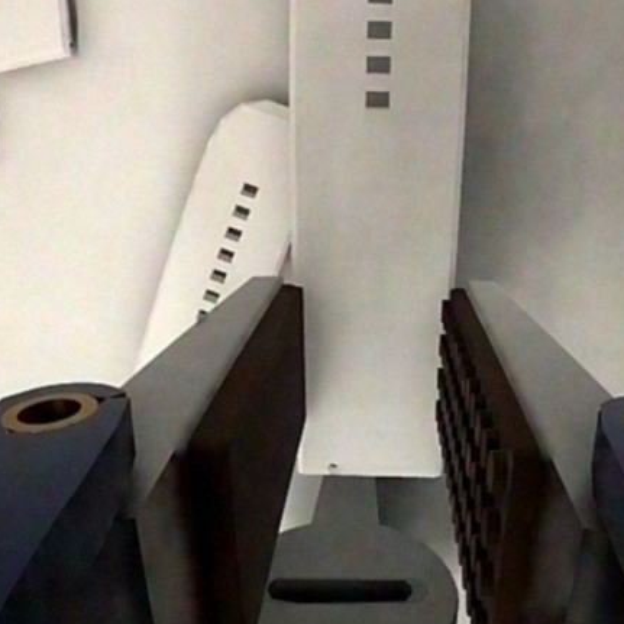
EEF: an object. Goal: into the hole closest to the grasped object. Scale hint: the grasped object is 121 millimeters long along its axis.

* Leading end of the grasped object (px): (369, 472)
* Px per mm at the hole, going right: 6.4
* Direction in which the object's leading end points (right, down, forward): [-0.03, 0.82, 0.57]
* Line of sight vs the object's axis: 56°
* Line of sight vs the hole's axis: 47°
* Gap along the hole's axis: 15.8 mm
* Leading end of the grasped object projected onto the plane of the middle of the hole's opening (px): (369, 552)
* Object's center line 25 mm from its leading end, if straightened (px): (369, 320)
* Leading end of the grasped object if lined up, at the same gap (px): (336, 510)
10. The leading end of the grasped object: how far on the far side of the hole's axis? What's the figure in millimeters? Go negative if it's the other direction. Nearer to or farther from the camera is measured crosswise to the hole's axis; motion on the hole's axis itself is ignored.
+9.6
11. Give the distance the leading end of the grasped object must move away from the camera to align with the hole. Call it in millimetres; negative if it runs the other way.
-9.6
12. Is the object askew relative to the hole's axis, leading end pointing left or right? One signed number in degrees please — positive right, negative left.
-1
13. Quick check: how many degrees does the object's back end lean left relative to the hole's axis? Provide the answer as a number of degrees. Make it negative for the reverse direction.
-1
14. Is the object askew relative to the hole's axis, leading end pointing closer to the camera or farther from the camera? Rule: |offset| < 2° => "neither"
neither
